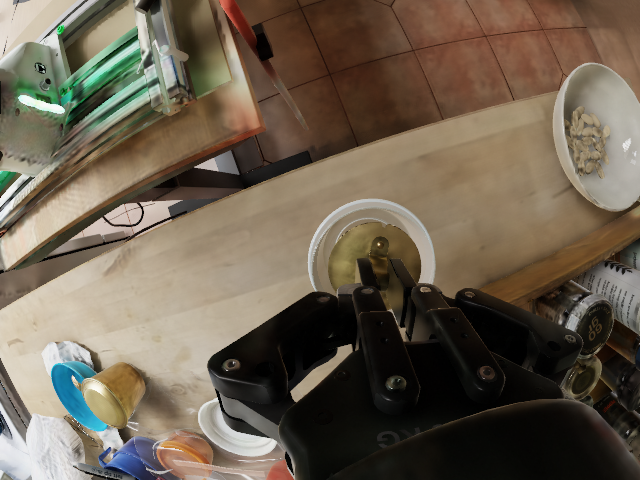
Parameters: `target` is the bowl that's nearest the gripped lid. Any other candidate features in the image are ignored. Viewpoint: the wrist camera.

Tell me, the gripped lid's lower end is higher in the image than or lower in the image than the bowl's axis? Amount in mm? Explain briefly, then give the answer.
Leading end at (374, 268), bowl at (374, 270)
Gap along the axis ≈ 12.3 mm
Pushed straight in, it lands at (373, 264)
Its miss has a component of 6.3 px toward the top of the picture
Scale that way ≈ 1.44 px/mm
Offset = 6.3 / 1.44 = 4.4 mm
Answer: higher, 4.4 mm
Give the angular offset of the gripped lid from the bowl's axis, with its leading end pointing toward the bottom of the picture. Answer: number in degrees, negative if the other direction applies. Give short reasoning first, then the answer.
Leading end at (374, 268)
20 mm back along its center line: (377, 277)
If it were straight, that would be at (377, 276)
The difference has a component of 0.8 px toward the bottom of the picture
At about 1.68 px/mm, that's 0.8 / 1.68 = 0.5 mm
Its back end leans asin(0.5 / 20) = 1° that way, so its leading end points toward the top of the picture
Answer: -1
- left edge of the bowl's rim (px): (312, 269)
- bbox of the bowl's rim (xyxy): [313, 209, 433, 326]
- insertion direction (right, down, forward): [0.09, -0.15, 0.98]
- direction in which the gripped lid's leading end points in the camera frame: [0.11, -0.18, 0.98]
